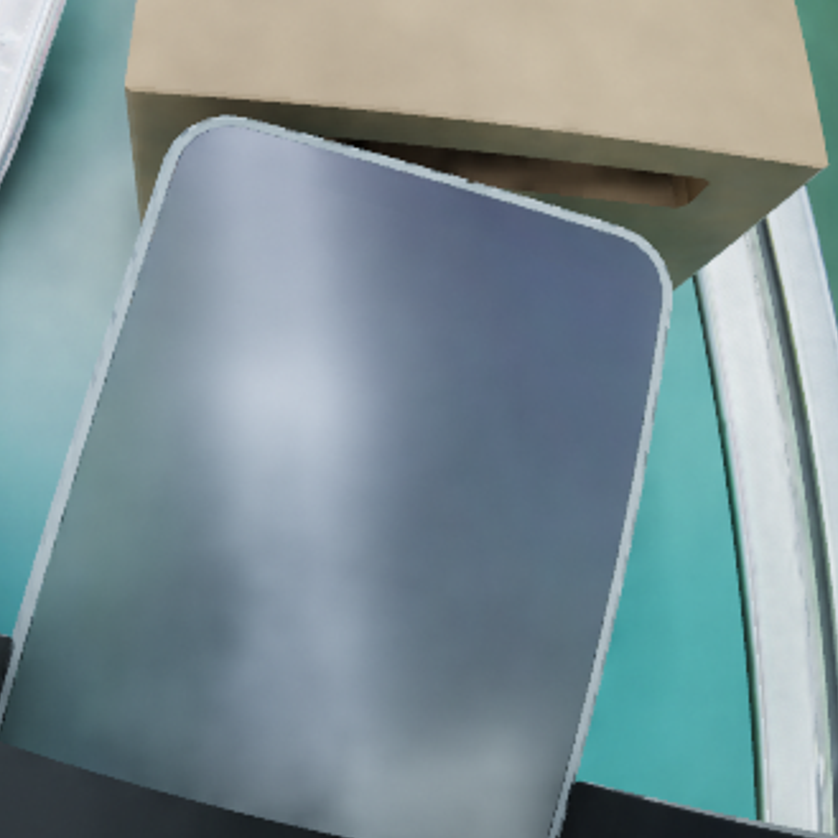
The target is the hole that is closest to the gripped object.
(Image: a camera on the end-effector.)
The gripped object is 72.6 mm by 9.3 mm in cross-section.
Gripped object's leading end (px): [433, 182]
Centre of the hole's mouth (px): [481, 169]
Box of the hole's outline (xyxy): [237, 129, 713, 209]
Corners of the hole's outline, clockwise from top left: [240, 129], [713, 179], [683, 209], [237, 164]
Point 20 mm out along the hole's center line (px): [484, 291]
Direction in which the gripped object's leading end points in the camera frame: [0.26, -0.92, 0.28]
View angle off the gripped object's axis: 64°
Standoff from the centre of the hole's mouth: 8.3 mm
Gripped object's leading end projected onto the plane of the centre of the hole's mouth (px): [433, 130]
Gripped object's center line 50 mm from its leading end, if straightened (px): [430, 544]

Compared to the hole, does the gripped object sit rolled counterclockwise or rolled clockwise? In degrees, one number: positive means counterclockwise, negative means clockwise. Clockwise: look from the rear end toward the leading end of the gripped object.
0

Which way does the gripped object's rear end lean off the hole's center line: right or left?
Left

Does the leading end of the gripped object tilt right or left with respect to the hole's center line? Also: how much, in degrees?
Right, 12°

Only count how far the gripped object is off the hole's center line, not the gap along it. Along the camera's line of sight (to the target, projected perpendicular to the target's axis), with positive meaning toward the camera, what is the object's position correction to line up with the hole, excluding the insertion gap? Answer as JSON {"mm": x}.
{"mm": -12.8}

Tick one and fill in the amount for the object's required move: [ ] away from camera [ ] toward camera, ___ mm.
Away from camera, 12.8 mm

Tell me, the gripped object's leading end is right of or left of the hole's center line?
Left

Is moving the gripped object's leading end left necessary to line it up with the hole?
No
